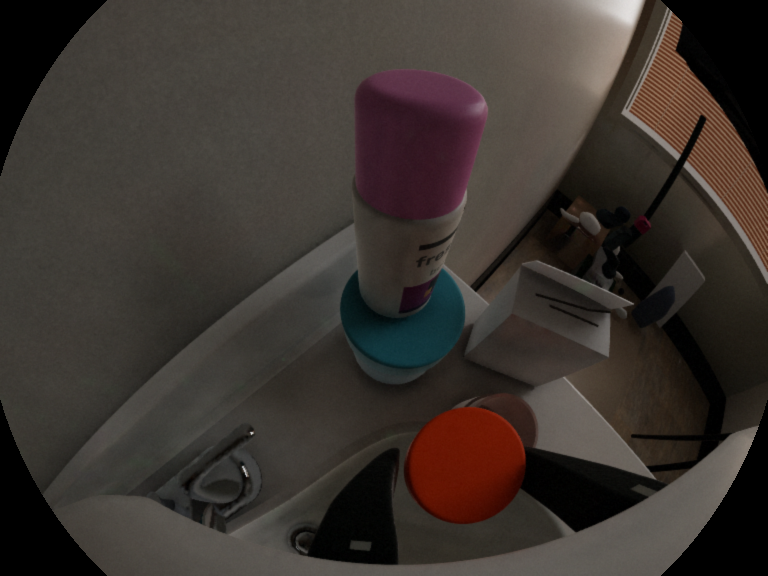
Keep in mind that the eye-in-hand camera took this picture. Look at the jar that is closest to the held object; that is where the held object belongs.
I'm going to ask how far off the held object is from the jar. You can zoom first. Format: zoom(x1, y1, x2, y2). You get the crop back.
zoom(300, 256, 620, 576)
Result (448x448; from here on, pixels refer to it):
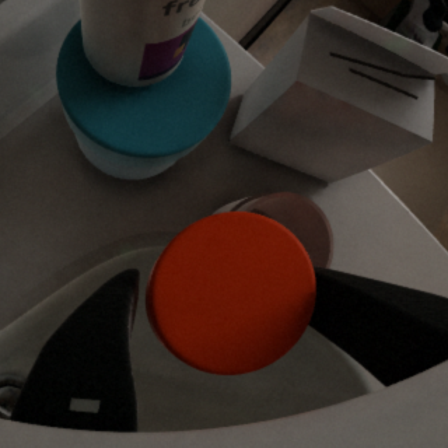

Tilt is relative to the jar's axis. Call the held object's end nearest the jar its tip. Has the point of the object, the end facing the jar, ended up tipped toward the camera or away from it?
Away from it

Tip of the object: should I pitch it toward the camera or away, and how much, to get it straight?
Toward, 5°

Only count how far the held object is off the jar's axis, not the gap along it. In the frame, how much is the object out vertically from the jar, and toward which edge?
21 mm, toward the bottom edge

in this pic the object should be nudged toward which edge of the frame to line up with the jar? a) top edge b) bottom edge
a

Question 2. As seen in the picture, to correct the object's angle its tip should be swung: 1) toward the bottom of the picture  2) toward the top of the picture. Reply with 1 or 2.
2

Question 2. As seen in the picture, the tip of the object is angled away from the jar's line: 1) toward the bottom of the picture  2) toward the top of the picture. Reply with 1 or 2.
1

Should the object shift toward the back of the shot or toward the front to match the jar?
Toward the back
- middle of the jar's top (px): (284, 249)
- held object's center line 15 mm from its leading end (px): (236, 292)
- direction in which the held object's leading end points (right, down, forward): [0.00, 0.64, 0.77]
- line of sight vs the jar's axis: 26°
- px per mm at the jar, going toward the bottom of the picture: 2.3
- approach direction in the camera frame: [-0.04, 0.48, 0.88]
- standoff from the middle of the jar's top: 19 mm
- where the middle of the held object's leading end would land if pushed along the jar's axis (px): (210, 289)
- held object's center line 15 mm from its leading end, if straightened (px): (238, 300)
